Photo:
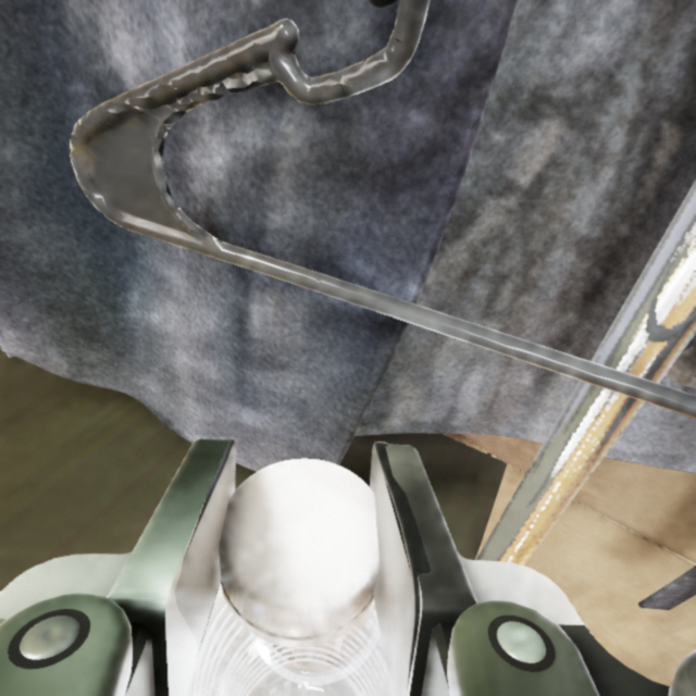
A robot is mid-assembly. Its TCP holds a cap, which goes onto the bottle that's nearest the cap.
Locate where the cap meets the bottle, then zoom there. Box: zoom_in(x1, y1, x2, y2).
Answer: zoom_in(120, 356, 460, 696)
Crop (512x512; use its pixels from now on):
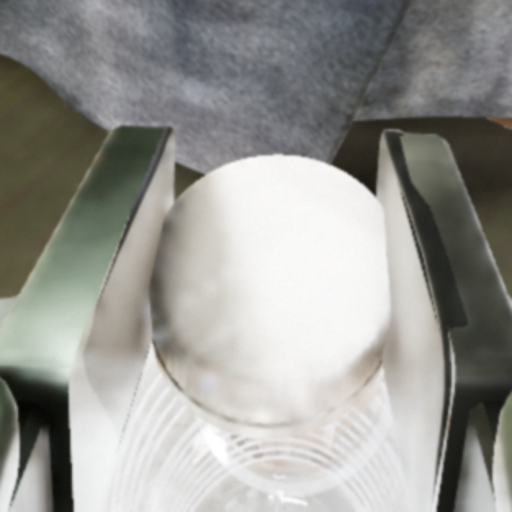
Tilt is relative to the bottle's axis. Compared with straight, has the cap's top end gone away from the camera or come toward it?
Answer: Away
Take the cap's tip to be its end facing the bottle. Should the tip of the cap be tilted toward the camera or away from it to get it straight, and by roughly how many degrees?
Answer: Away from the camera, 5°
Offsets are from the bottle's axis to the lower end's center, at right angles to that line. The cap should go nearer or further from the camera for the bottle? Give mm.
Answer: Further, 2 mm.
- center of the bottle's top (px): (300, 336)
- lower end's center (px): (274, 307)
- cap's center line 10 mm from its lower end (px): (277, 259)
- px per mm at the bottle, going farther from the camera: 7.7
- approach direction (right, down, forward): [-0.08, 0.75, 0.66]
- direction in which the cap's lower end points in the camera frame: [-0.08, 0.80, 0.59]
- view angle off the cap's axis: 29 degrees
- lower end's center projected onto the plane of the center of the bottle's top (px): (273, 352)
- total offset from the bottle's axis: 4 mm
